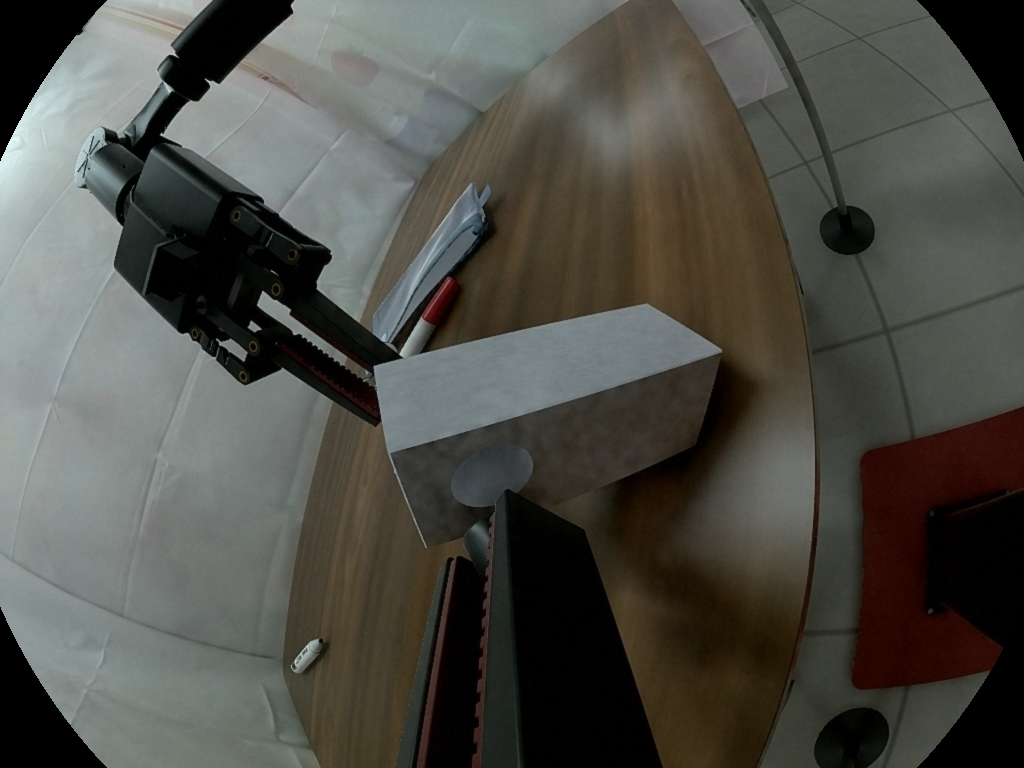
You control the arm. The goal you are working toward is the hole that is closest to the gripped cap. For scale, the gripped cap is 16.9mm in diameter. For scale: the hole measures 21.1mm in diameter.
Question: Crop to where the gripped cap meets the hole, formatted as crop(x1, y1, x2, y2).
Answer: crop(370, 410, 560, 600)
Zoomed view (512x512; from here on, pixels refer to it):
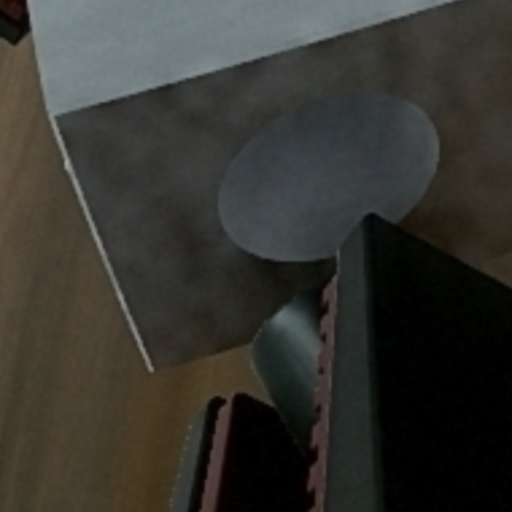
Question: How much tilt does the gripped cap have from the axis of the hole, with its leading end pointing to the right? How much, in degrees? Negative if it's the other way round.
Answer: -6
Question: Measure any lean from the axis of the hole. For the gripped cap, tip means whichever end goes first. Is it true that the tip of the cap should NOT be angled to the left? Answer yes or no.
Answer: yes
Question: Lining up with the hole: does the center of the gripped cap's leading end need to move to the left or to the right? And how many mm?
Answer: 5.6 mm right
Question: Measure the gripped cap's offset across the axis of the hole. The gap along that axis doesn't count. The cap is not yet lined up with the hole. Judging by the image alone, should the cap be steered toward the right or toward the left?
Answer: Toward the right
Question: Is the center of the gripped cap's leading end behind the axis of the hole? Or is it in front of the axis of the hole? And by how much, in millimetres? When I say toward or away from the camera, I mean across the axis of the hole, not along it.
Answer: 11.1 mm behind
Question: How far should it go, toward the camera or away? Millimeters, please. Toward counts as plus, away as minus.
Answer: +11.1 mm
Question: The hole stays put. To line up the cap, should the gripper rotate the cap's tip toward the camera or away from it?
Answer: Rotate the tip 7° away from the camera.
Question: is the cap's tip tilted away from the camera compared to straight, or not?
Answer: no
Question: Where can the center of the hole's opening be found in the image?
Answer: (331, 182)
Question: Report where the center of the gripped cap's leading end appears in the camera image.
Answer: (330, 322)
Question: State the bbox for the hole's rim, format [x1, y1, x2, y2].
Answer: [218, 92, 439, 261]
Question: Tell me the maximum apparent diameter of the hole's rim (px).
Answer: 233
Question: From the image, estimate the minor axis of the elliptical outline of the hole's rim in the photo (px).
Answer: 151
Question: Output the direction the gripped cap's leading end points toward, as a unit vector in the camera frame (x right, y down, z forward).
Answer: [-0.48, -0.56, 0.67]
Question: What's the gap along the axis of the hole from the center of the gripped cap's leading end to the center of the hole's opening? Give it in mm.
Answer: 6.3 mm
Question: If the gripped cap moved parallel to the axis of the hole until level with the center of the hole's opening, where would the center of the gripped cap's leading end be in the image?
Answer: (308, 273)
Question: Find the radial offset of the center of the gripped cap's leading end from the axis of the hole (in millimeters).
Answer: 12.4
